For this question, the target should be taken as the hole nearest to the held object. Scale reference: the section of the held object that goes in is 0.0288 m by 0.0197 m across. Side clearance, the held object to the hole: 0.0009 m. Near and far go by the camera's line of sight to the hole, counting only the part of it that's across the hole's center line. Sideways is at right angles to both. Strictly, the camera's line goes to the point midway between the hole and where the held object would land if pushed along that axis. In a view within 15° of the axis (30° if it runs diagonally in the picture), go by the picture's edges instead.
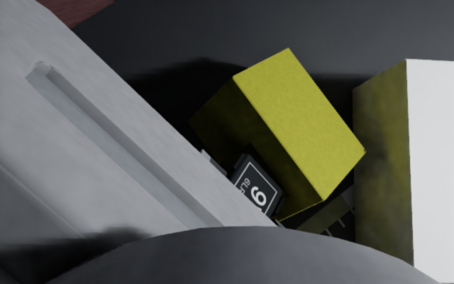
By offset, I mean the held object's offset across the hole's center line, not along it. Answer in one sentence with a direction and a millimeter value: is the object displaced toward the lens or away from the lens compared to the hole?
It is displaced 3.0 mm toward the lens.
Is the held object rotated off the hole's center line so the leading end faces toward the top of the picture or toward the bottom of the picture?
up
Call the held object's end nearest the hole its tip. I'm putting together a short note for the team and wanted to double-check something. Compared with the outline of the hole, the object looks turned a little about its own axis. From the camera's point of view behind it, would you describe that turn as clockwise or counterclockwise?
Clockwise
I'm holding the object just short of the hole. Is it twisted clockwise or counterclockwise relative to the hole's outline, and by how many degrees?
Clockwise, 5.4 degrees.
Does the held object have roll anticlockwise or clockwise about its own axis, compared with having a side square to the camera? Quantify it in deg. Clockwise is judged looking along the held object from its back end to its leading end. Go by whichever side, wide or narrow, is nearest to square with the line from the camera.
23.1 deg clockwise
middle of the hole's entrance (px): (256,177)
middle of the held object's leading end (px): (253,176)
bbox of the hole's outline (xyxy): [225, 142, 290, 210]
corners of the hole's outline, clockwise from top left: (225,160), (250,142), (290,195), (261,210)
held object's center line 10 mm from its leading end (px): (244,191)
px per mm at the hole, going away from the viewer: 1.5
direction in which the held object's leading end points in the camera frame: [0.44, -0.58, 0.69]
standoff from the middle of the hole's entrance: 4.1 mm
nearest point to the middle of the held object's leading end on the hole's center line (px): (251,181)
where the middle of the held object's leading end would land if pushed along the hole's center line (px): (258,172)
